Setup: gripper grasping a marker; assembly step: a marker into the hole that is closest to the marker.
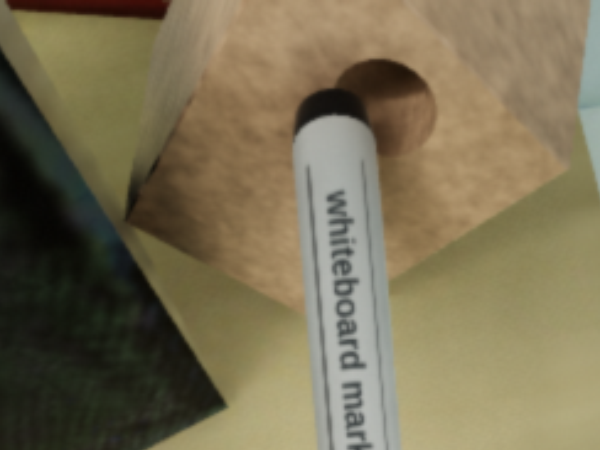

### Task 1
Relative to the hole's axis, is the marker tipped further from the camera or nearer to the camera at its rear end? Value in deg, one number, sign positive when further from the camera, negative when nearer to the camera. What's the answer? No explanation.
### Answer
1.4
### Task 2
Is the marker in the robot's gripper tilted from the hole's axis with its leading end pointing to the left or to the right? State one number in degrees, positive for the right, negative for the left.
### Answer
-13.2
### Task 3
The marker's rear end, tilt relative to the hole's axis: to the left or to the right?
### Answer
right
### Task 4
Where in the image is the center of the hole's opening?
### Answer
(383, 112)
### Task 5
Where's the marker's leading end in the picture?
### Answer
(331, 116)
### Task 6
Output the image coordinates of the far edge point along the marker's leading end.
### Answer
(328, 146)
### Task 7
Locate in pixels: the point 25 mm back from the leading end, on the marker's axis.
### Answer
(342, 245)
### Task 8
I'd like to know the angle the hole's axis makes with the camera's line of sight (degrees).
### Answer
46.9°
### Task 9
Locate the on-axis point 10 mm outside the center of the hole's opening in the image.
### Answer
(376, 160)
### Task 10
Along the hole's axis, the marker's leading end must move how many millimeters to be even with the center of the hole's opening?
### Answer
3 mm
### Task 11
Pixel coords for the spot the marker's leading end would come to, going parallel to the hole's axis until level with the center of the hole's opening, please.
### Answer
(333, 101)
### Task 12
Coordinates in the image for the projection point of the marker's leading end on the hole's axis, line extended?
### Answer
(381, 126)
